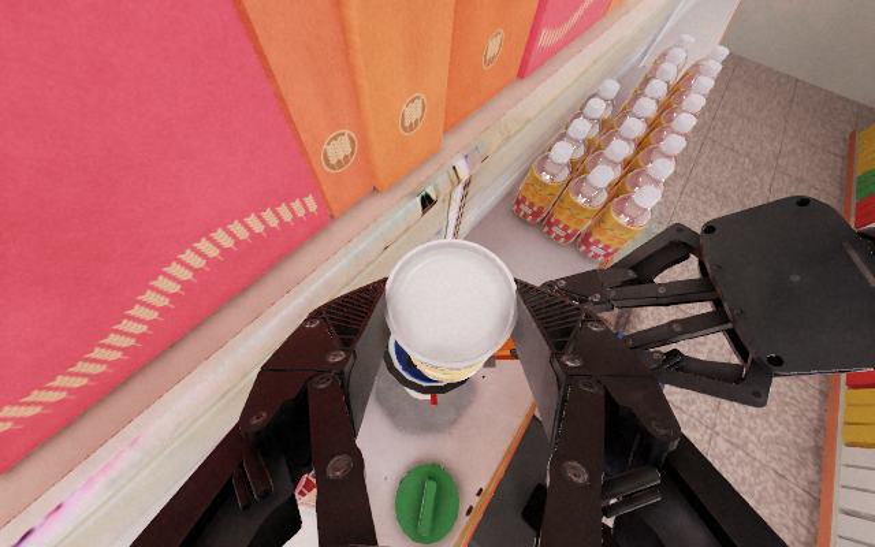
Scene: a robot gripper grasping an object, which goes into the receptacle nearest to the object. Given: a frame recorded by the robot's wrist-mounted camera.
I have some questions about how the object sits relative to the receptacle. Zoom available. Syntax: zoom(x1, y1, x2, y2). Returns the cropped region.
zoom(370, 230, 560, 420)
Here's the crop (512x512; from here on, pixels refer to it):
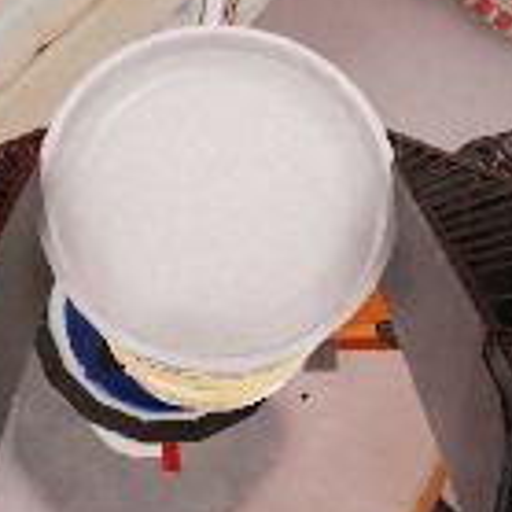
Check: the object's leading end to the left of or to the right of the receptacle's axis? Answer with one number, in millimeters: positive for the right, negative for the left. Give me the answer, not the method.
+12
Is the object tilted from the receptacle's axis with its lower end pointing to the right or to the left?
Right
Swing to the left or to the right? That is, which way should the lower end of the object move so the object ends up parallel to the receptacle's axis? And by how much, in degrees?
Left, 4.9 deg
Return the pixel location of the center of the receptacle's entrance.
(167, 293)
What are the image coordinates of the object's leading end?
(209, 294)
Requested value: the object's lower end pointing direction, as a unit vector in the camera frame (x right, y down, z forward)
[0.02, 0.41, 0.91]
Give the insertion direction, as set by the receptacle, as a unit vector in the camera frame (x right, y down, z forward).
[-0.06, 0.42, 0.90]
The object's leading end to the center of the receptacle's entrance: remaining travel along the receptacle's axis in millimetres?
Unclear from nearly end-on: roughly 0 to 17 mm. A look from the side would settle it.
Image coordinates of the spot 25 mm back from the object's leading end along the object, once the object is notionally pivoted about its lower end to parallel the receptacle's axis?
(219, 272)
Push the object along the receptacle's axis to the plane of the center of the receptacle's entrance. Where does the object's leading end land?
(208, 297)
